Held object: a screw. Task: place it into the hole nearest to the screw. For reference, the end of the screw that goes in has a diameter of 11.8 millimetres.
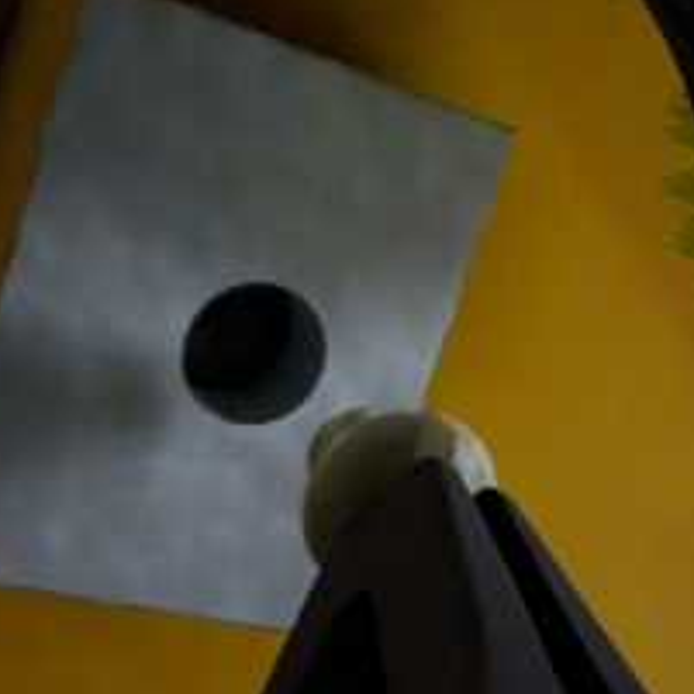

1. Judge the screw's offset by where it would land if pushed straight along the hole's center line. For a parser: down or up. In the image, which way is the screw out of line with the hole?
down
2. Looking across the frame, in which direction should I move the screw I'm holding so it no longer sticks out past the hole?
To the left.
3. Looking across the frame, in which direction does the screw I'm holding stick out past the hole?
To the right.
